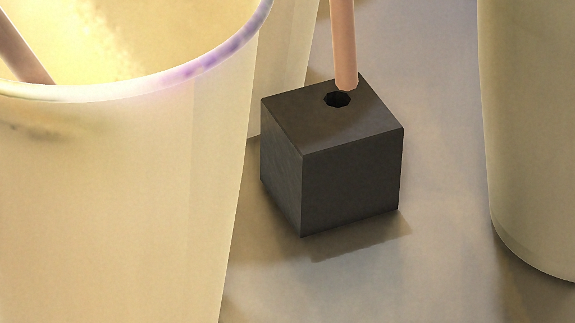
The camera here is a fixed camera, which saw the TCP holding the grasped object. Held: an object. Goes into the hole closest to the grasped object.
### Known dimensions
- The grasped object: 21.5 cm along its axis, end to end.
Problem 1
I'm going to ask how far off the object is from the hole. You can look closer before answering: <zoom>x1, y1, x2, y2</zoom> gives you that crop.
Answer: <zoom>260, 0, 440, 180</zoom>
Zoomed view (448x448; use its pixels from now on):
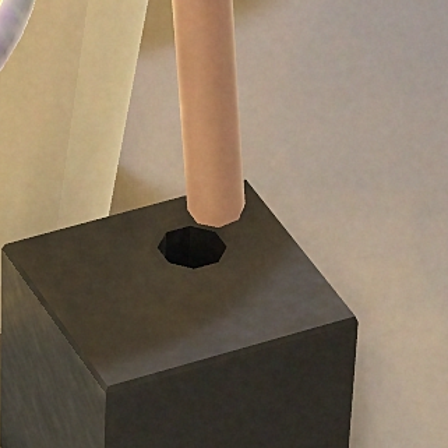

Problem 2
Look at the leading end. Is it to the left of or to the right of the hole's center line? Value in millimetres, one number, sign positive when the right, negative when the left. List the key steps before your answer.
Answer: Leading end at [216, 208], hole at [192, 247]
Gap along the axis ≈ 10.0 mm
Pushed straight in, it lands at [212, 287]
Its miss has a component of 22.3 px to the right
Scale that way ≈ 9.82 px/mm
Offset = 22.3 / 9.82 = 2.3 mm
So: 2.3

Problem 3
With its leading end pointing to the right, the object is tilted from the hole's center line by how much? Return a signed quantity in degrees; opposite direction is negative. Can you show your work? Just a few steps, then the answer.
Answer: Leading end at [216, 208]
20 mm back along its center line: [206, 63]
If it were straight, that would be at [224, 45]
The difference has a component of 16.8 px to the left
At about 10.35 px/mm, that's 16.8 / 10.35 = 1.6 mm
Its tail end leans asin(1.6 / 20) = 5° that way, so its leading end points to the right
So: 5

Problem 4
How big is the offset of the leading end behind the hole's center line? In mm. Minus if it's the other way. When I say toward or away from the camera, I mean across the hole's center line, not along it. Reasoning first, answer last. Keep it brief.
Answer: Leading end at [216, 208], hole at [192, 247]
Gap along the axis ≈ 10.0 mm
Pushed straight in, it lands at [212, 287]
Its miss has a component of 38.9 px toward the viewer
Scale that way ≈ 6.09 px/mm
Offset = 38.9 / 6.09 = 6.4 mm
So: -6.4

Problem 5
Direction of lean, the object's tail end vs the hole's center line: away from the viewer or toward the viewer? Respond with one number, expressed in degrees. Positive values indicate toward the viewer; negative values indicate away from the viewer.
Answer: 8

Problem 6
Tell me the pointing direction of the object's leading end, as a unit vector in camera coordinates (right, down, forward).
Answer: [0.07, 0.67, 0.74]

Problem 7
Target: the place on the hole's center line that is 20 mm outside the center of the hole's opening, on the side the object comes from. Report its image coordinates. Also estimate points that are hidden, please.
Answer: [199, 89]
